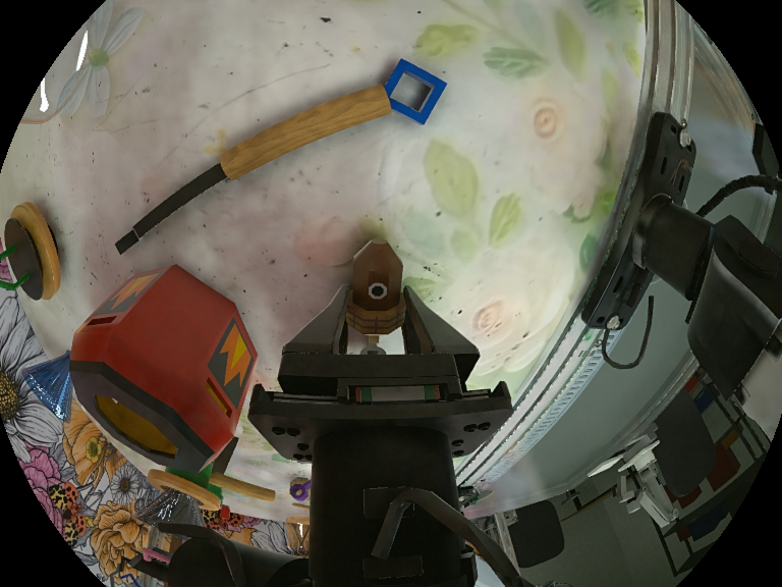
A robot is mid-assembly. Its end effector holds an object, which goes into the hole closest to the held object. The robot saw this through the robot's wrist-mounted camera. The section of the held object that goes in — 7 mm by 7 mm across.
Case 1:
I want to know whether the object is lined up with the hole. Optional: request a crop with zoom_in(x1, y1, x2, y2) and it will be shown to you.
zoom_in(320, 280, 430, 390)
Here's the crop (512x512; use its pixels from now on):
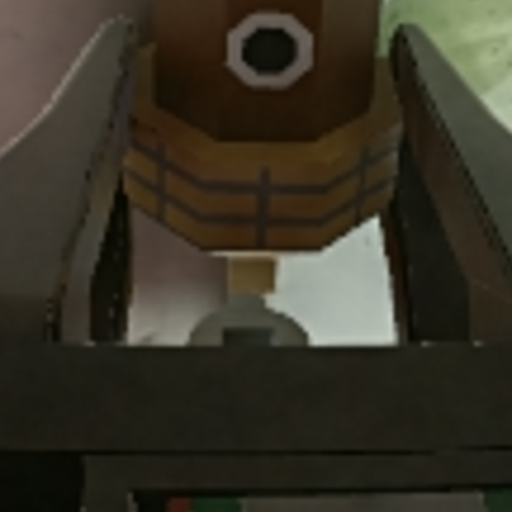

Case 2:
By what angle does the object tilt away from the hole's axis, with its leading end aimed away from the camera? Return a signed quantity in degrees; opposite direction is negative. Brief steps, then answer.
If it were straight, the object would be seen about 49° from end-on
It's seen about 51° from end-on
Its rear end leans 51 - 49 = 2° away from the camera, so its leading end points toward the camera
Answer: -2

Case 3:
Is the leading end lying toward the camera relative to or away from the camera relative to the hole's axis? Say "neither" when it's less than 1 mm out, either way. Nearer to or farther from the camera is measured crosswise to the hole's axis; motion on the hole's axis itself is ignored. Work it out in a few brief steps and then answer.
Leading end at x=251, y=278, hole at x=249, y=347
Gap along the axis ≈ 8.8 mm
Pushed straight in, it lands at x=249, y=321
Its miss has a component of 25.5 px away from the camera
Scale that way ≈ 4.62 px/mm
Offset = 25.5 / 4.62 = 5.5 mm
Answer: away

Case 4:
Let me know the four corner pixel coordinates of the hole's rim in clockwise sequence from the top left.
x=221, y=328, x=274, y=328, x=277, y=365, x=222, y=366

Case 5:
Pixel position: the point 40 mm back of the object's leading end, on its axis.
x=264, y=37

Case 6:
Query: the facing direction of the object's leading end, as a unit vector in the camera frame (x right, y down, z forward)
[-0.07, 0.87, 0.49]

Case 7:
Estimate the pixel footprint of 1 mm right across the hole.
6.8

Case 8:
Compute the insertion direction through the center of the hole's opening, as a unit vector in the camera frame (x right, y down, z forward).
[-0.07, 0.85, 0.52]

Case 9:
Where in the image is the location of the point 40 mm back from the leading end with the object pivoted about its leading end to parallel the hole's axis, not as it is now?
x=260, y=43
